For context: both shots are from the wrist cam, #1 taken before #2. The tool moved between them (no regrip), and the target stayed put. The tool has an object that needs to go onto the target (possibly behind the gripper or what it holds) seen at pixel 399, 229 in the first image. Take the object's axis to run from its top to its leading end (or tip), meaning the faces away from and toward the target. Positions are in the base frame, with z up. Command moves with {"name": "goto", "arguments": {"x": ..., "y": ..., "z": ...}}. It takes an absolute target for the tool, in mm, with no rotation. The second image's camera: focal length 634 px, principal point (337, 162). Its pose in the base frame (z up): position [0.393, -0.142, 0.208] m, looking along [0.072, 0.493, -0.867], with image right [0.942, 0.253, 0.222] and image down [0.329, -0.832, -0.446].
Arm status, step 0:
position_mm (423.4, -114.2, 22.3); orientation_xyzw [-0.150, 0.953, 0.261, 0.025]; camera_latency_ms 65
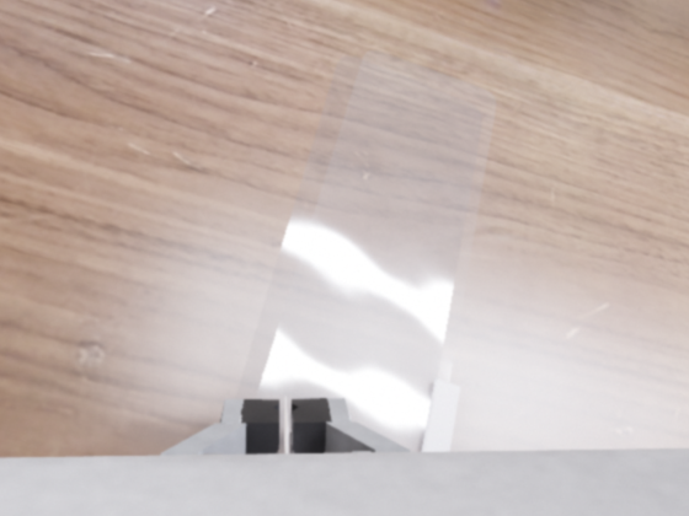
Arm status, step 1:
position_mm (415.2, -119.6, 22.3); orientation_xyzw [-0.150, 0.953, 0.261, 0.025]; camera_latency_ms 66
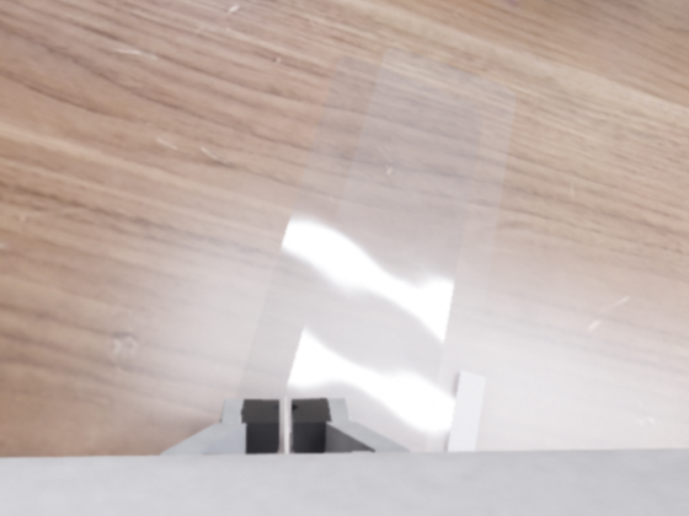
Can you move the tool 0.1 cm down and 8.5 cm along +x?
{"name": "goto", "arguments": {"x": 500.2, "y": -119.6, "z": 21.3}}
